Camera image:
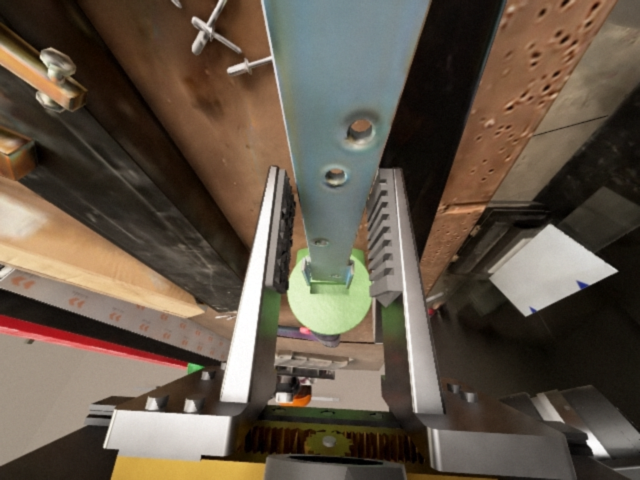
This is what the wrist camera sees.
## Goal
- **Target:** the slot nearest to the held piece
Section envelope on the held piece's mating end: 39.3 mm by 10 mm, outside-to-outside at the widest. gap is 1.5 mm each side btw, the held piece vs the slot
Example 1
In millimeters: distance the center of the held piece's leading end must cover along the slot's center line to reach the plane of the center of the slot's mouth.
Can't tell exactly from nearly end-on: probably 13 to 38 mm. A side view would help.
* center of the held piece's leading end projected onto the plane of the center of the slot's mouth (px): [329, 288]
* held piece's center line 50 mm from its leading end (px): [328, 267]
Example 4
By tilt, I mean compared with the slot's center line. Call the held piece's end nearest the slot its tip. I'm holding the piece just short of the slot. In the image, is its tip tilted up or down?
Down
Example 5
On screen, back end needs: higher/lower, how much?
Lower, 2°
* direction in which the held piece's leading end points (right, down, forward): [0.03, 0.41, 0.91]
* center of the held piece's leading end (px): [328, 282]
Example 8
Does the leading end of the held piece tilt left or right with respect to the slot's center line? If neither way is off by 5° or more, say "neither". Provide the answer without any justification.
neither
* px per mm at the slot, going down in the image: 0.9
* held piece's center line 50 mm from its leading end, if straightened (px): [327, 269]
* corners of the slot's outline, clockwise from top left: [310, 281], [348, 282], [349, 294], [309, 293]
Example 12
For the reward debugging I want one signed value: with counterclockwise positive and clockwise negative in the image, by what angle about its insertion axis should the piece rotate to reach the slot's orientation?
3°
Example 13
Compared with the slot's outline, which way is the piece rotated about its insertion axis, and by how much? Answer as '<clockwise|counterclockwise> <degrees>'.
clockwise 3
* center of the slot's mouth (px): [329, 288]
